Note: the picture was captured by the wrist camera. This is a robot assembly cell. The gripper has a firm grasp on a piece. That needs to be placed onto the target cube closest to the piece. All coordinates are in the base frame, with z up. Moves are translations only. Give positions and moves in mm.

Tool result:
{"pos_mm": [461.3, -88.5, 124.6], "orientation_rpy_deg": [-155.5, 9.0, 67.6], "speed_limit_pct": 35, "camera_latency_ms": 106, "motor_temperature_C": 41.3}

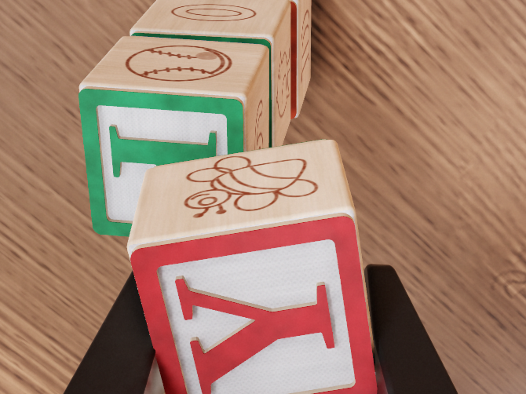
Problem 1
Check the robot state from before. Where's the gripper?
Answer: [461.3, -88.5, 124.6]
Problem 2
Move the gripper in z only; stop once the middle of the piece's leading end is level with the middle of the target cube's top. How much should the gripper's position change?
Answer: [0.0, 0.0, -20.1]
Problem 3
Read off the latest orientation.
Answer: [-155.5, 9.0, 67.6]
